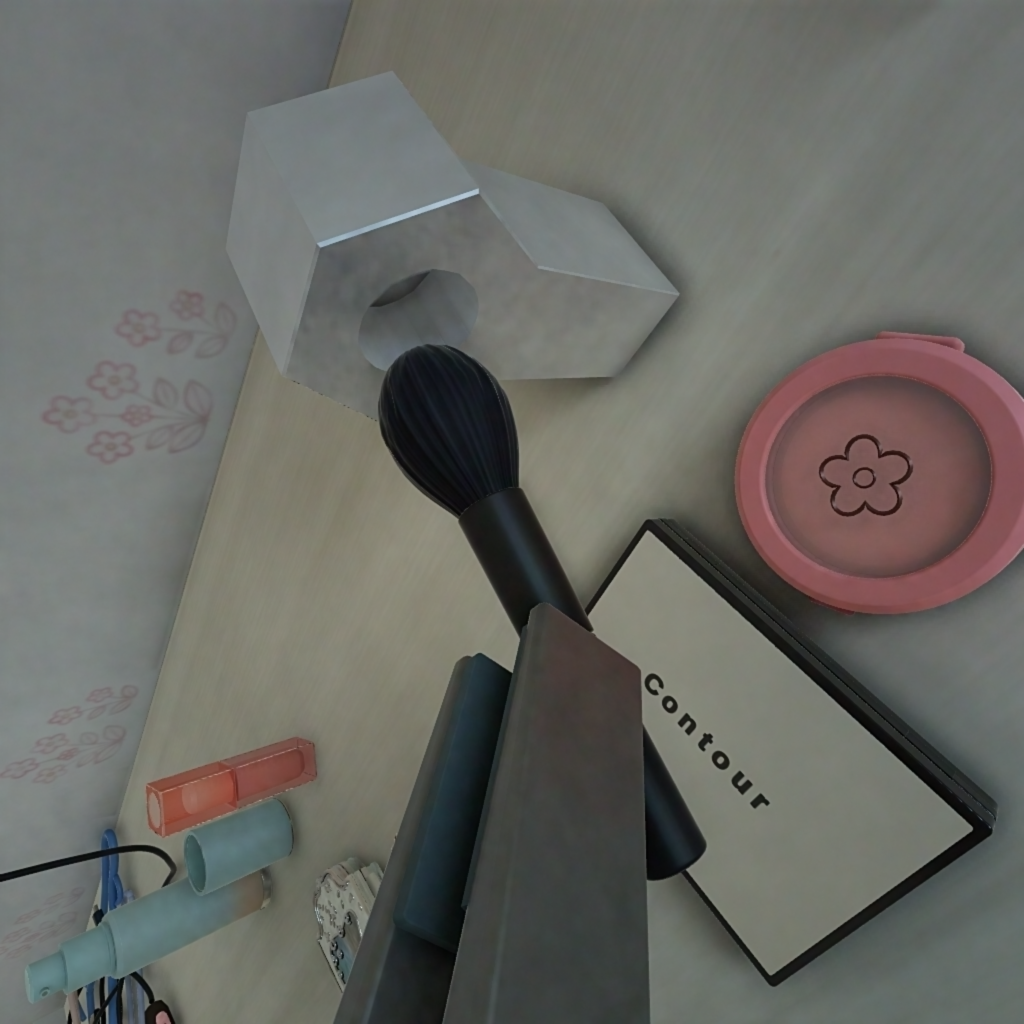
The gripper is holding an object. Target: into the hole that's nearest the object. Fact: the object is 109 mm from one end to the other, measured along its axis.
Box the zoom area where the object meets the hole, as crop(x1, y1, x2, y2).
crop(150, 130, 750, 730)
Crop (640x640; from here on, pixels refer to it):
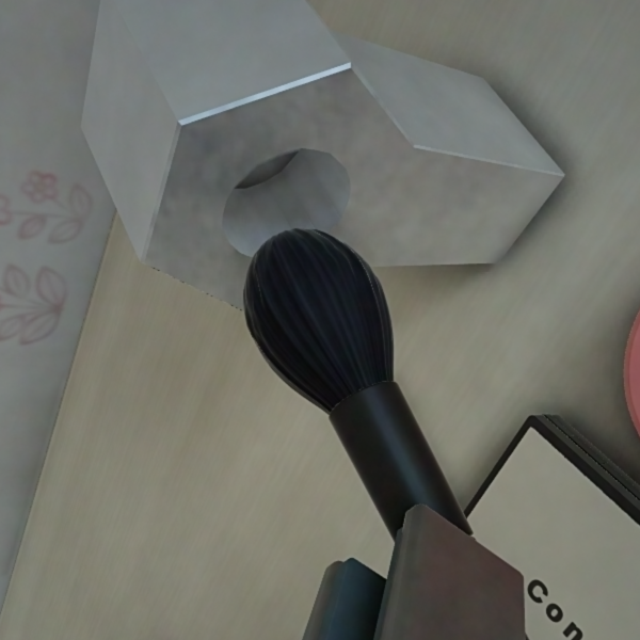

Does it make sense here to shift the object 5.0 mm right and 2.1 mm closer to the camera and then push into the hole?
Not yet. Swing the object's tail end 7 degrees closer to the camera, pivoting on its leading end. Then make that move, and guide it straight in.
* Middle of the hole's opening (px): (289, 207)
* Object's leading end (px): (280, 243)
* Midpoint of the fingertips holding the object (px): (421, 573)
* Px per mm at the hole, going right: 4.9
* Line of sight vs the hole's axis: 49 degrees
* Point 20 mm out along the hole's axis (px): (330, 278)
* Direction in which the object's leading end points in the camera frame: [-0.45, -0.85, 0.28]
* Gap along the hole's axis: 4.9 mm
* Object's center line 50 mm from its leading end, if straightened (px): (394, 444)
